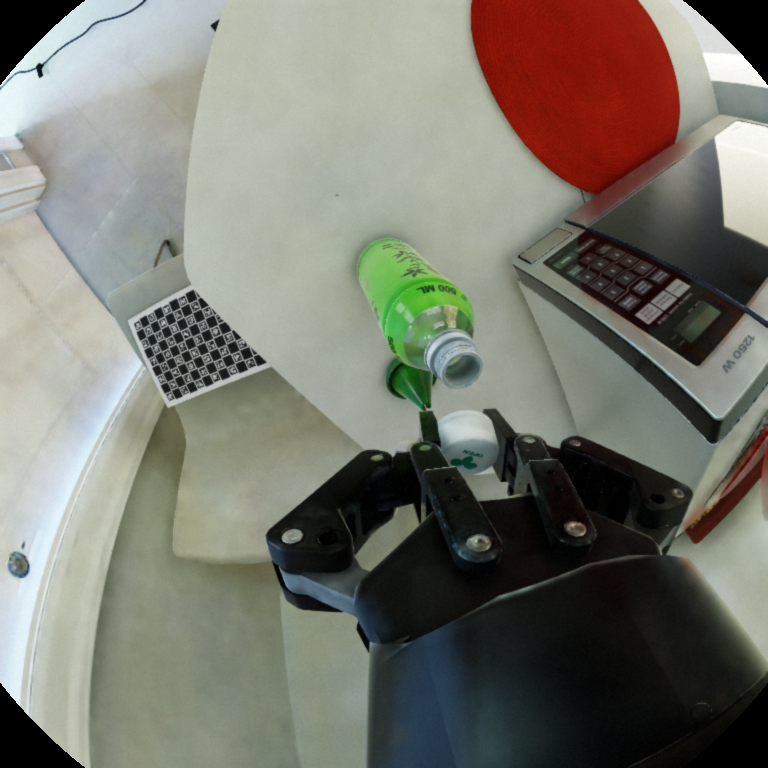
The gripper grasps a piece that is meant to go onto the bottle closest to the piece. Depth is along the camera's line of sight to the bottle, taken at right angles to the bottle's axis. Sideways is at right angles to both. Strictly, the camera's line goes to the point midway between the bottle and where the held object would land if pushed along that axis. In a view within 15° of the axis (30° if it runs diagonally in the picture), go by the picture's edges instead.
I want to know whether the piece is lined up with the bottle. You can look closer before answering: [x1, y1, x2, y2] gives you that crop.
[350, 290, 540, 480]
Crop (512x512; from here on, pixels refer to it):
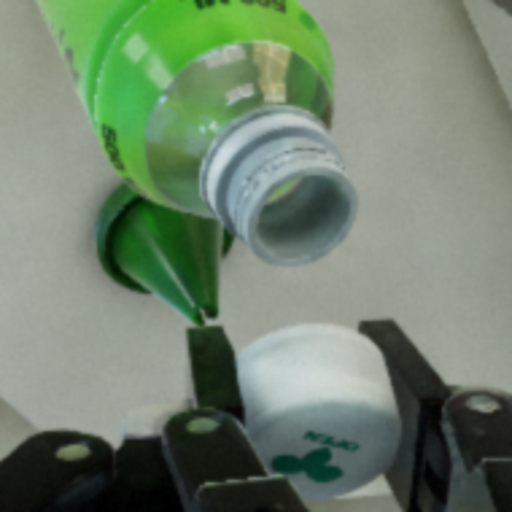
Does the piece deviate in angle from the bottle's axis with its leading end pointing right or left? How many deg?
right, 12 degrees
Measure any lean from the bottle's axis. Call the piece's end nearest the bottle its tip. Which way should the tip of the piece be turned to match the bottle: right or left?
Left
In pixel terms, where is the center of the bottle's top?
(304, 219)
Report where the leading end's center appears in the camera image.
(303, 379)
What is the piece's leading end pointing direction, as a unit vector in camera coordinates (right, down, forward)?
[0.01, -0.64, 0.76]
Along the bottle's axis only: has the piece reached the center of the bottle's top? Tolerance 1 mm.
no
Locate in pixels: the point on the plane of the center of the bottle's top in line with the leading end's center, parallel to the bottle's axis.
(237, 257)
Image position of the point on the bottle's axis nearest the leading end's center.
(381, 334)
